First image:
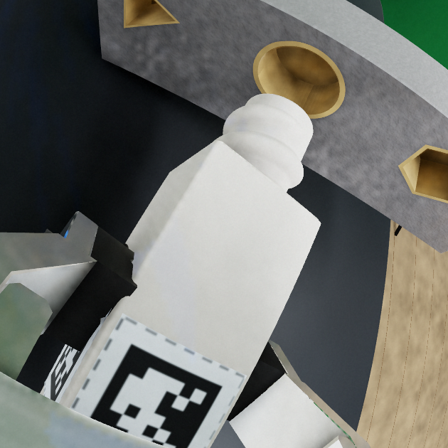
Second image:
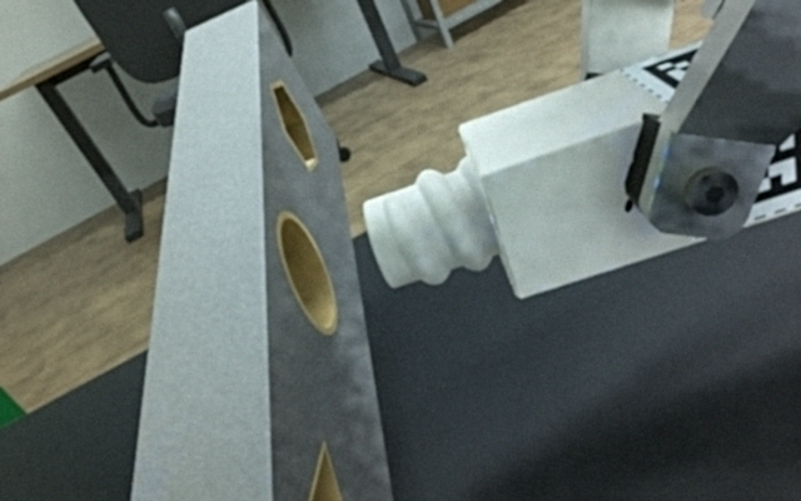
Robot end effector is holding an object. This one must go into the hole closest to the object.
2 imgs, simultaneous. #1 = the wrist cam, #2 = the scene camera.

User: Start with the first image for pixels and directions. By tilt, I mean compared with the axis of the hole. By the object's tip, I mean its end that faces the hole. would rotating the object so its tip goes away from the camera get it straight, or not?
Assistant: yes
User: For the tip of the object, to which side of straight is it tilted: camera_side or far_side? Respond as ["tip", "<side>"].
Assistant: ["tip", "camera_side"]
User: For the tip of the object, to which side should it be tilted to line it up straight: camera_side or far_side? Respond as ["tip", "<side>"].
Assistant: ["tip", "far_side"]
